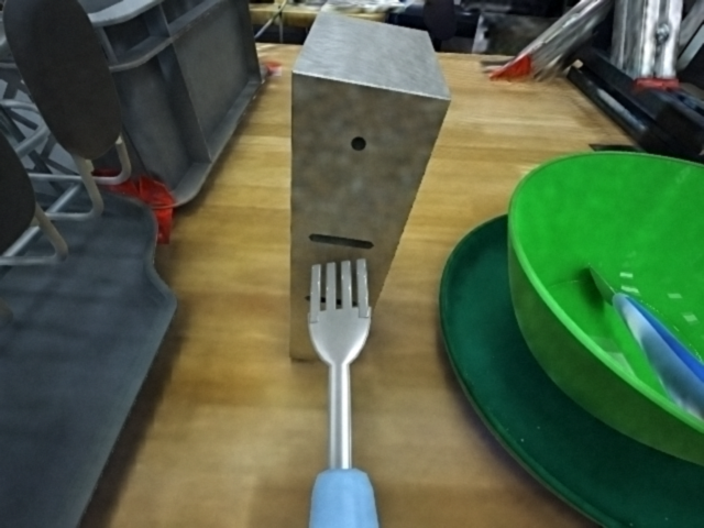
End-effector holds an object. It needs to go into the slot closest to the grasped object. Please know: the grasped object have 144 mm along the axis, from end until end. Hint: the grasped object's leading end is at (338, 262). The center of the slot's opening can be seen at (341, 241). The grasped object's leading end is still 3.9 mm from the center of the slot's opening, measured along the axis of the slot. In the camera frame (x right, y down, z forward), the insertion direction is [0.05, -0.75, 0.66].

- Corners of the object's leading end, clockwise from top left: (311, 264), (365, 257), (366, 259), (312, 266)
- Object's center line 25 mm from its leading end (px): (339, 338)
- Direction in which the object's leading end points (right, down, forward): [-0.03, -0.86, 0.52]
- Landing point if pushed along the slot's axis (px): (339, 253)
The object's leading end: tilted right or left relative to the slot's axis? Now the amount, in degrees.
5° left
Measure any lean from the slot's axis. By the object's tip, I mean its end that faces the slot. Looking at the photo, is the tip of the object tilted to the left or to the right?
To the left.
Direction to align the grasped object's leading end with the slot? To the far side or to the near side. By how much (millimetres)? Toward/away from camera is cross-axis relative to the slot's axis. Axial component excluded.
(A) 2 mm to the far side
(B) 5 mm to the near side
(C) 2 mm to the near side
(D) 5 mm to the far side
B
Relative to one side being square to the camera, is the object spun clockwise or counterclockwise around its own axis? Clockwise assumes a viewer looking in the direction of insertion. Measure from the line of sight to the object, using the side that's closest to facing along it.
Counterclockwise
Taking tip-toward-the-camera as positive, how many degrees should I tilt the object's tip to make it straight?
-10 degrees
